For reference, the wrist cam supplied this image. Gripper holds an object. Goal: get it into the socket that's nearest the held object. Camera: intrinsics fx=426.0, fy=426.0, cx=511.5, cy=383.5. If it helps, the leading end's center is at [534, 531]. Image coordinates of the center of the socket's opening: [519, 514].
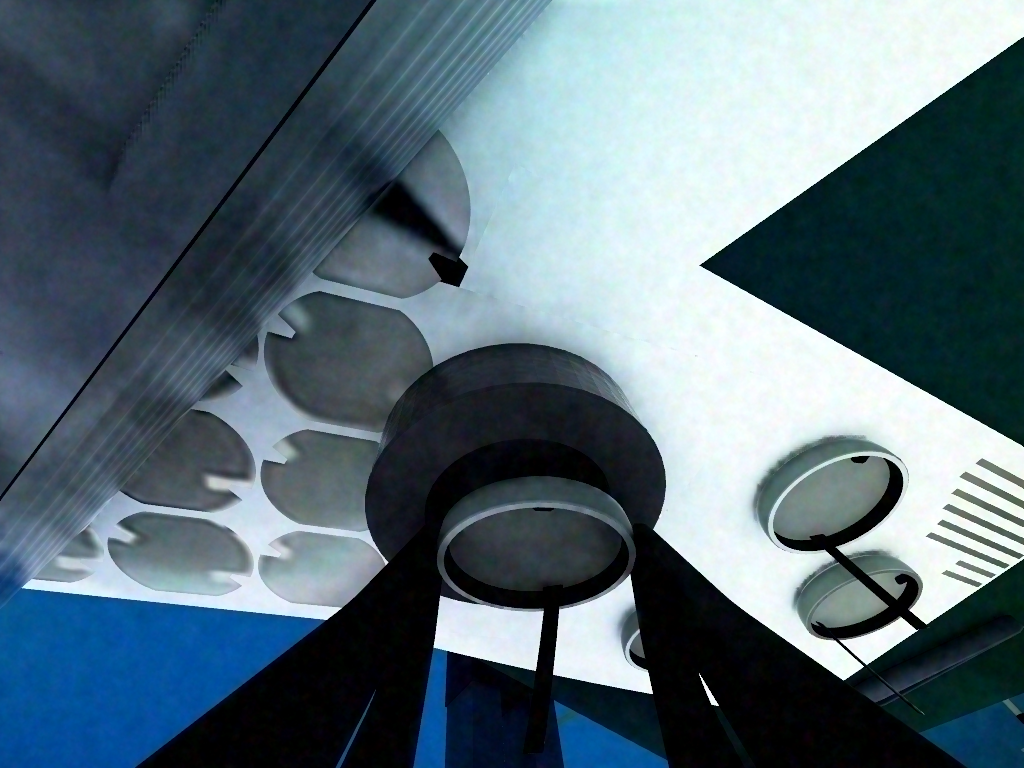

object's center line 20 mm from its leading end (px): [538, 612]
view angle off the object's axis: 56°
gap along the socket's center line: 6.1 mm
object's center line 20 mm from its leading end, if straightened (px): [546, 604]
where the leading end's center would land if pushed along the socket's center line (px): [531, 513]
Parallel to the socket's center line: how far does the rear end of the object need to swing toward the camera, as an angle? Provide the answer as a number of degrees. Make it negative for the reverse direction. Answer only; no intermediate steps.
7
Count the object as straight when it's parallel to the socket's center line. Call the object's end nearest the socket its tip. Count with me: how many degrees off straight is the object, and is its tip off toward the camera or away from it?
7 degrees, toward the camera.
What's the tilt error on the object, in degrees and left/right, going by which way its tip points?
5° right
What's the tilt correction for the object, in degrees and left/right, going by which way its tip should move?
5° left
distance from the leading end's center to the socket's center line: 3.1 mm
